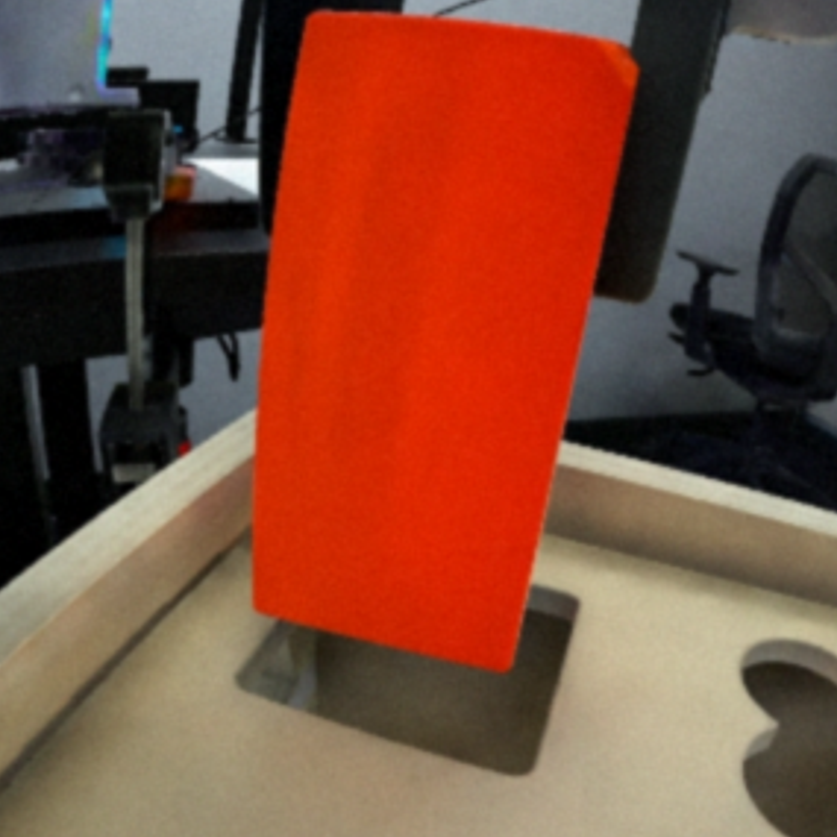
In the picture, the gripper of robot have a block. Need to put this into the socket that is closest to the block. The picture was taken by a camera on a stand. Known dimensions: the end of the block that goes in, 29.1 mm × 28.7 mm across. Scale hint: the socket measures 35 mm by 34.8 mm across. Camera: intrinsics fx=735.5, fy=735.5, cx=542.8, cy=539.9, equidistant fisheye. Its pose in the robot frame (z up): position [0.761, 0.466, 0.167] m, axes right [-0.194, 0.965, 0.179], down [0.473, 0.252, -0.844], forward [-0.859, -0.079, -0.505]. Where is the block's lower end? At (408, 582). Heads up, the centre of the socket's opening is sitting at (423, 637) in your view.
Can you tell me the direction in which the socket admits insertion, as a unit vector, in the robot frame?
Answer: [0.00, 0.00, -1.00]
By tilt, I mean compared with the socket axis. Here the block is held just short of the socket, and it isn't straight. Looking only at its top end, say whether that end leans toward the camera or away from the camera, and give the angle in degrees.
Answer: Away from the camera, 5°
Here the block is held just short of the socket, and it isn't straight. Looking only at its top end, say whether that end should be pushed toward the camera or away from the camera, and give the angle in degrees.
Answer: Toward the camera, 5°
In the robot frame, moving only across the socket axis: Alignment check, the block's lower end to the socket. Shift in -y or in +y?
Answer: +y
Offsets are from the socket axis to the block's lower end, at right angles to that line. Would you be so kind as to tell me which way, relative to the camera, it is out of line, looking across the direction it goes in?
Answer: Away from the camera
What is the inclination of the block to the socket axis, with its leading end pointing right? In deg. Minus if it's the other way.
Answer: -1
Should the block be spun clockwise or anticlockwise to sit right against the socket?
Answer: clockwise
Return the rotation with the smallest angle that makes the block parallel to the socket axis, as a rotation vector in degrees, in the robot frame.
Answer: [-1, 5, 0]
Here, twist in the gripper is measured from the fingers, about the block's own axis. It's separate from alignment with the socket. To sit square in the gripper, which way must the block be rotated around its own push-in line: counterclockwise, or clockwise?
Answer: It must be rotated clockwise, by 2 degrees.
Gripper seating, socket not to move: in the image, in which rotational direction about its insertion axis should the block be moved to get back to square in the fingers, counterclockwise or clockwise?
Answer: Clockwise
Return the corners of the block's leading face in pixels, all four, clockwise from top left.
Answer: (337, 512), (537, 554), (508, 678), (248, 616)
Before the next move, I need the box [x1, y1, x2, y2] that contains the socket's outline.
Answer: [228, 535, 582, 780]
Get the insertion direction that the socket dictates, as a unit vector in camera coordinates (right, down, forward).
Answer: [-0.18, 0.84, 0.51]
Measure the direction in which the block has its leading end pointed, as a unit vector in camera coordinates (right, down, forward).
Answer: [-0.18, 0.88, 0.43]
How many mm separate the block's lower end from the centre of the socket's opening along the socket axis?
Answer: 6.5 mm
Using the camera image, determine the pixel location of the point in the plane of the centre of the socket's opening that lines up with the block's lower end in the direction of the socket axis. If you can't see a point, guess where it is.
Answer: (404, 624)
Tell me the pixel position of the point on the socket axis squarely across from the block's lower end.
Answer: (428, 595)
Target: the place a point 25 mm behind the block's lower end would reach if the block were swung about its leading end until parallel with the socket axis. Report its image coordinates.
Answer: (430, 386)
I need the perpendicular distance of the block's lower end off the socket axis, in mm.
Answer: 3.3
